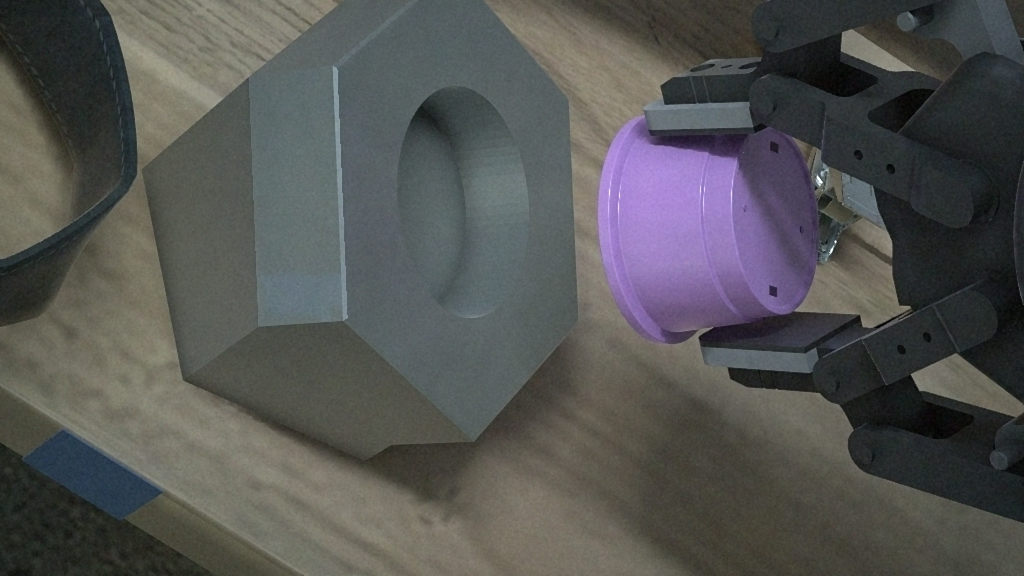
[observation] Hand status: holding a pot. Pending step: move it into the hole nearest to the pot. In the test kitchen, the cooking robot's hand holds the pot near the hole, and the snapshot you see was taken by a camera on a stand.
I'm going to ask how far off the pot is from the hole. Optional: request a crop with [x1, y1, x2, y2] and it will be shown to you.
[290, 6, 860, 576]
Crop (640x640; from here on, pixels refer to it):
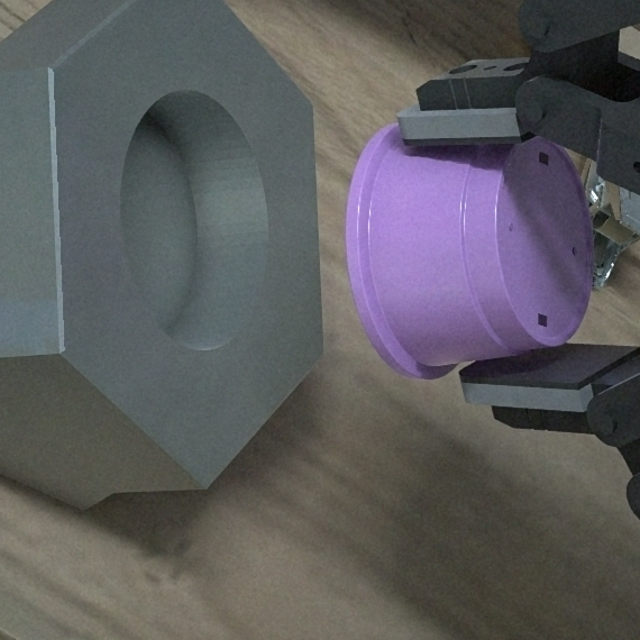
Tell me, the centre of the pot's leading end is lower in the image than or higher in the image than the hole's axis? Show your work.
Leading end at (410, 251), hole at (196, 220)
Gap along the axis ≈ 48.9 mm
Pushed straight in, it lands at (229, 267)
Its miss has a component of 49.8 px toward the bottom of the picture
Scale that way ≈ 4.32 px/mm
Offset = 49.8 / 4.32 = 11.5 mm
Final answer: lower
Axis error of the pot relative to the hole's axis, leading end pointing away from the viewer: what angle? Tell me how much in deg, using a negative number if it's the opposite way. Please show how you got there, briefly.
Leading end at (410, 251)
30 mm back along its center line: (530, 240)
If it were straight, that would be at (529, 241)
The difference has a component of 1.2 px away from the viewer
At about 2.14 px/mm, that's 1.2 / 2.14 = 0.6 mm
Its back end leans asin(0.6 / 30) = 1° that way, so its leading end points toward the viewer
Final answer: -1
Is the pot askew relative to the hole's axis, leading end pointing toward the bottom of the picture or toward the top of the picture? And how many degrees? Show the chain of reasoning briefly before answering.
Leading end at (410, 251)
30 mm back along its center line: (530, 240)
If it were straight, that would be at (529, 241)
The difference has a component of 1.0 px toward the top of the picture
At about 4.57 px/mm, that's 1.0 / 4.57 = 0.2 mm
Its back end leans asin(0.2 / 30) = 0° that way
Final answer: 0 deg
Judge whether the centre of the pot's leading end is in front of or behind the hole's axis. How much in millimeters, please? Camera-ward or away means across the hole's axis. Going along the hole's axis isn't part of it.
behind, 11.8 mm
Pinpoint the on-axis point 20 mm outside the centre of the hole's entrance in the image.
(269, 212)
